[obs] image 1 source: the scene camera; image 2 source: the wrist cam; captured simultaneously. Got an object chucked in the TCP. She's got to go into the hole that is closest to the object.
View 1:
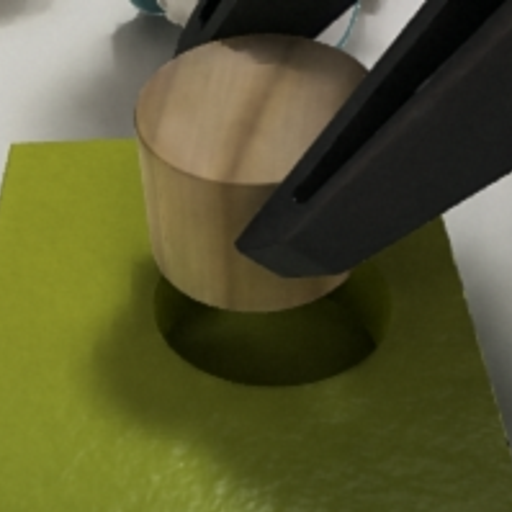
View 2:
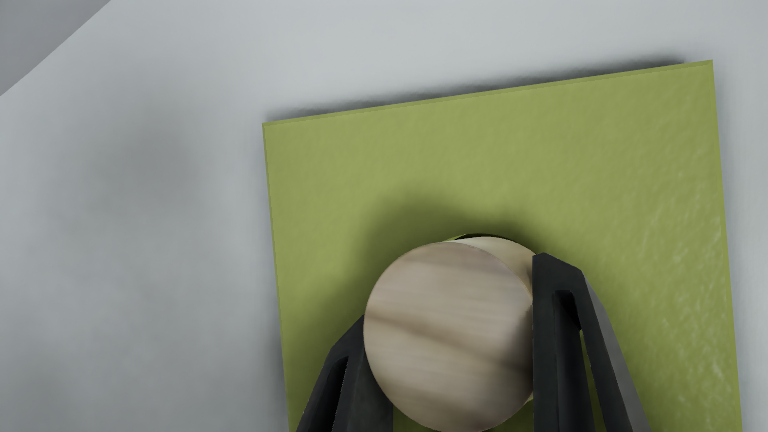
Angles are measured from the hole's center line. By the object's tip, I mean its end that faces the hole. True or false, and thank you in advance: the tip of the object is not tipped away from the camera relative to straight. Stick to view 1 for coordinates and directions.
False
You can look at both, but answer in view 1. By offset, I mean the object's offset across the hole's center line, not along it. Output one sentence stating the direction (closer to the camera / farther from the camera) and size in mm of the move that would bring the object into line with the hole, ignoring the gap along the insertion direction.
Move it 3.6 mm closer to the camera.
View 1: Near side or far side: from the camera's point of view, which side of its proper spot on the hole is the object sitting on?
Far side
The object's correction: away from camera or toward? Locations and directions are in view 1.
Toward the camera.
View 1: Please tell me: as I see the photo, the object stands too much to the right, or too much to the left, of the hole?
Too much to the left
